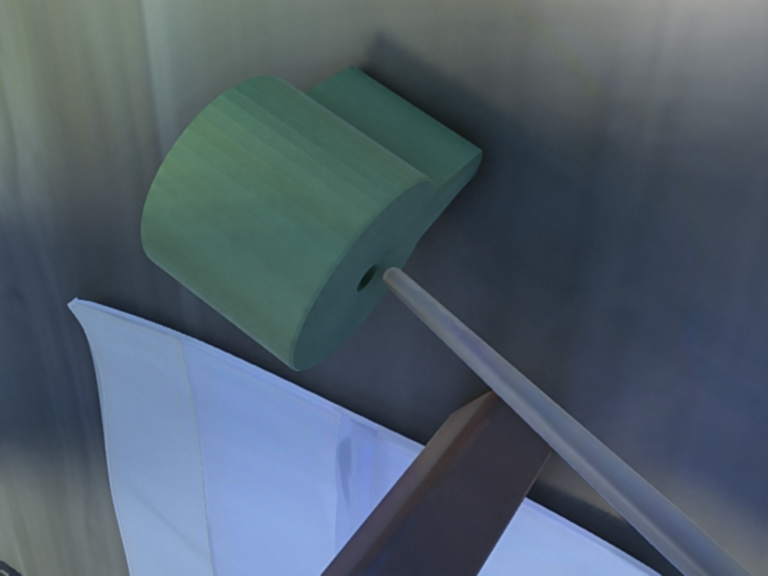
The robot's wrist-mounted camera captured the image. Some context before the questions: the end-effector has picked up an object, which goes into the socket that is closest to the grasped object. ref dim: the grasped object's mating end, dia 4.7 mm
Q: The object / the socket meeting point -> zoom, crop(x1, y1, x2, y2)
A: crop(300, 200, 500, 400)
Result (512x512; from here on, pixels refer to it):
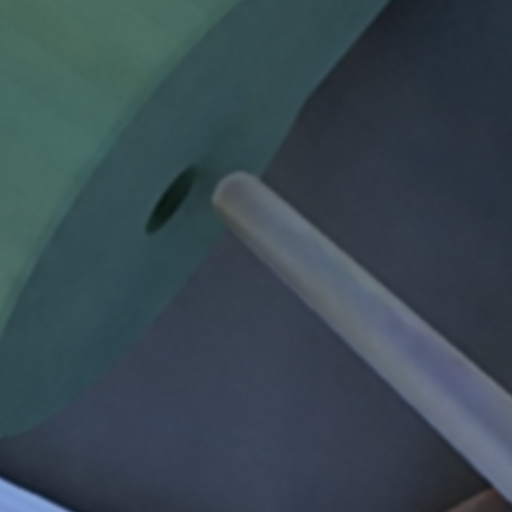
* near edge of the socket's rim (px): (163, 193)
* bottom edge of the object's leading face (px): (204, 203)
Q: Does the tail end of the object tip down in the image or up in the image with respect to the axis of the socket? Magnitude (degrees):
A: down, 6°
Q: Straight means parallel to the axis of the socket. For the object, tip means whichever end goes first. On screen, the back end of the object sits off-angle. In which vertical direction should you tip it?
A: Up
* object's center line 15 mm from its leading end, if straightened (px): (389, 302)
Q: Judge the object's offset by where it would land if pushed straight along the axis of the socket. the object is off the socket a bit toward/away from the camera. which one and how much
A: away, 2.6 mm
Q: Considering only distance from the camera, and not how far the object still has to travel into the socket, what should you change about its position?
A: Move it closer to the camera
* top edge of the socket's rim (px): (197, 164)
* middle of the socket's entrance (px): (172, 199)
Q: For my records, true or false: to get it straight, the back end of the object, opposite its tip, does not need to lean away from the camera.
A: False
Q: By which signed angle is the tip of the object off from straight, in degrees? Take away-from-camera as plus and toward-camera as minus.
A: +8°
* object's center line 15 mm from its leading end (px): (369, 317)
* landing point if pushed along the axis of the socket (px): (203, 170)
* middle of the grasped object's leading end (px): (222, 183)
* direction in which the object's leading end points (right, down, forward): [-0.69, -0.64, 0.35]
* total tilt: 11°
